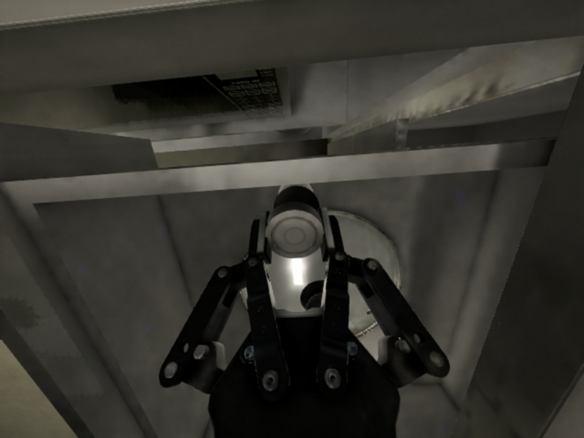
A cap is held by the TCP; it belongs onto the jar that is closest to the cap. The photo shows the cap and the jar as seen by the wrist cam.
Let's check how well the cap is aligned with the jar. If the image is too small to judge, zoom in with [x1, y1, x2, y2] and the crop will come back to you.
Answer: [240, 150, 350, 260]
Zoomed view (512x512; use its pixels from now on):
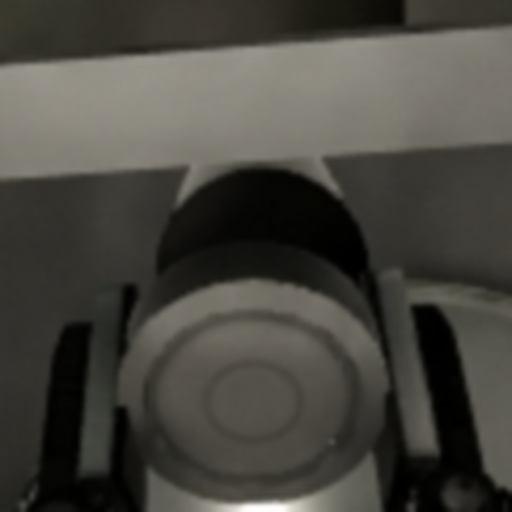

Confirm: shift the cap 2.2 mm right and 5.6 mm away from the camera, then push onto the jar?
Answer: No. That move goes the wrong way. Swing the cap's rear end 12.1° toward the camera, pivoting on its leading end. Move the cap 2.2 mm right and 5.6 mm toward the camera. Then guide it straight on.
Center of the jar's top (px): (262, 274)
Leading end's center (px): (251, 355)
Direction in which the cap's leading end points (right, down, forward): [0.00, -0.51, 0.86]

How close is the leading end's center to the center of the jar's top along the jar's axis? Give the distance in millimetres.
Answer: Hard to tell at this size: probably 13 to 31 mm. A closer look would help.
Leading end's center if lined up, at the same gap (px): (264, 322)
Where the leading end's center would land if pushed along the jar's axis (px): (251, 303)
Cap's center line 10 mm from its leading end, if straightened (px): (252, 379)
